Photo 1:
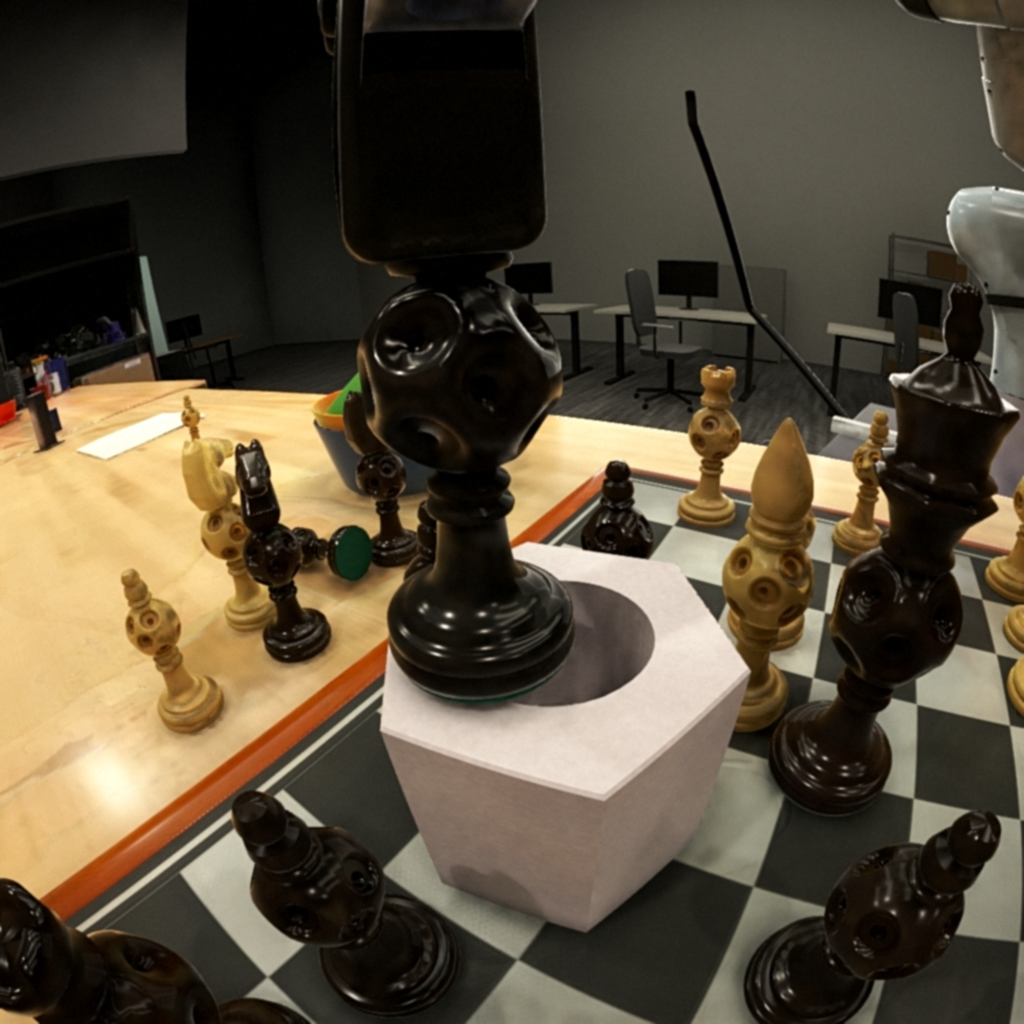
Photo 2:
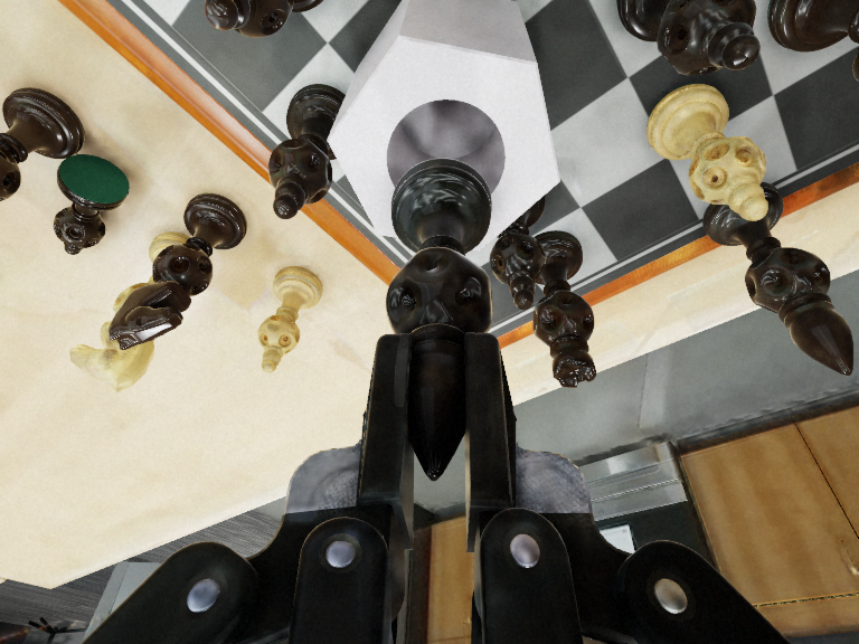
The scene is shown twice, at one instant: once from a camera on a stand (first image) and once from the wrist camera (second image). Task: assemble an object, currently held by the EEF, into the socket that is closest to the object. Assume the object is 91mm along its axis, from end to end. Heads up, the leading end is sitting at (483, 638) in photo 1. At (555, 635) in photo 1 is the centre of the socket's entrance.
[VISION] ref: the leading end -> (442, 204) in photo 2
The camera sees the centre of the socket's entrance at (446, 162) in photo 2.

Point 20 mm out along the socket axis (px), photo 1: (552, 538)
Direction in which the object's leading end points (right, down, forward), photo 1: [0.05, 0.89, 0.45]
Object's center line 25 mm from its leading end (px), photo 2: (441, 253)
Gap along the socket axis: 2 mm
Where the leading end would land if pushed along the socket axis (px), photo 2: (442, 200)
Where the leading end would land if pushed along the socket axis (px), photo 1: (485, 648)

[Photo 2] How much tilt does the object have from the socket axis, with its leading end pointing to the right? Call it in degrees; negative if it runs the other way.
-1

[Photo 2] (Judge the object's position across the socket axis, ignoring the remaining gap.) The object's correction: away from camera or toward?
Toward the camera.

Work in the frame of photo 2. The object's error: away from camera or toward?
Away from the camera.

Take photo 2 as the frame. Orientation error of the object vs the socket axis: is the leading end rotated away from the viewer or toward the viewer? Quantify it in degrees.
1 deg away
